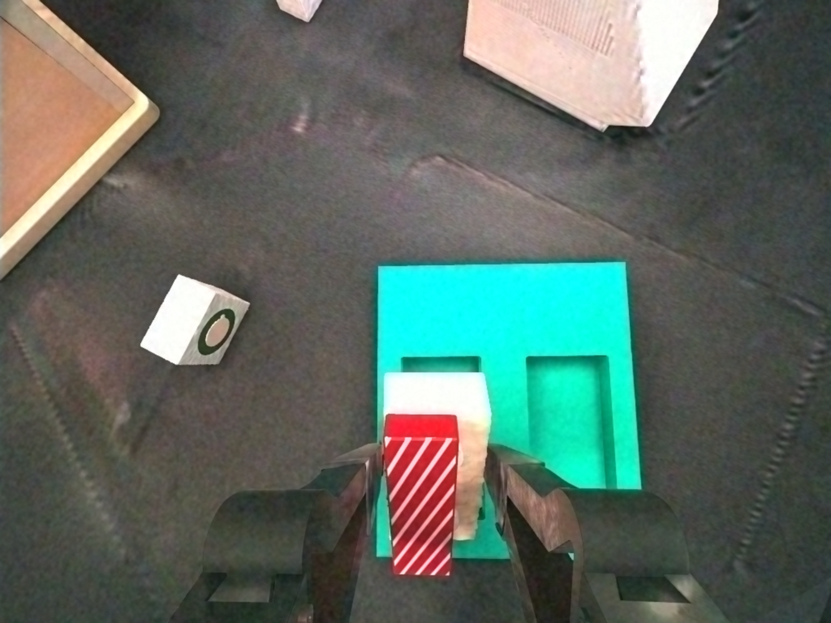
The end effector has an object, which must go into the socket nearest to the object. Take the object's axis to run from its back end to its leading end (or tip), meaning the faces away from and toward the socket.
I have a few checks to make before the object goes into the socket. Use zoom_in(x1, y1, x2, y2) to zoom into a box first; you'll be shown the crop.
zoom_in(260, 280, 570, 590)
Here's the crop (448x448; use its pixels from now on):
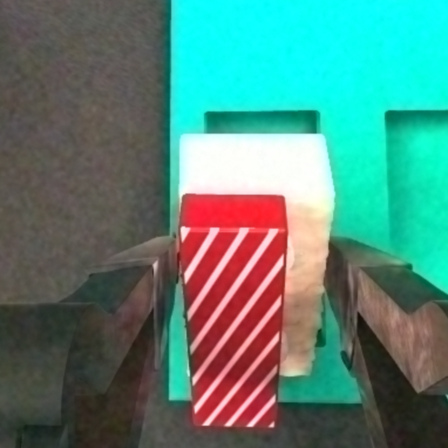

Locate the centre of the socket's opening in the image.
[263, 226]

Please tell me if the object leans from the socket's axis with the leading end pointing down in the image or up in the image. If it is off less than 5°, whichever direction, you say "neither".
up

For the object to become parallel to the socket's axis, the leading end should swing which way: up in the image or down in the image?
down

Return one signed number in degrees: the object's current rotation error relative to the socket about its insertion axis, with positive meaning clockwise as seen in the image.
2

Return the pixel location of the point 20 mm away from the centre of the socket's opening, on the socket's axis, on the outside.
[264, 239]

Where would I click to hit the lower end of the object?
[250, 229]

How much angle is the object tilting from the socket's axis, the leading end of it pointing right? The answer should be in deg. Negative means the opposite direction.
-1

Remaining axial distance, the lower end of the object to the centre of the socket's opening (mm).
Hard to tell from nearly end-on: probably 16 to 36 mm. A side view would help.

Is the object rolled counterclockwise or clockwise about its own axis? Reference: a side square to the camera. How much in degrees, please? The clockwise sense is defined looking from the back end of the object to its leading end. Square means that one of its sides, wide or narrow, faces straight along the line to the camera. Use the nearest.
clockwise, 2°

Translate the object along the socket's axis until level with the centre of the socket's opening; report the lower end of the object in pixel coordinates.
[250, 215]

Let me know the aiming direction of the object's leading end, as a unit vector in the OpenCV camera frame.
[0.03, -0.51, 0.86]

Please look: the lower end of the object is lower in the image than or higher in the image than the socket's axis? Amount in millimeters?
higher, 3 mm

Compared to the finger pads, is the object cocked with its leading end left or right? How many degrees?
0°
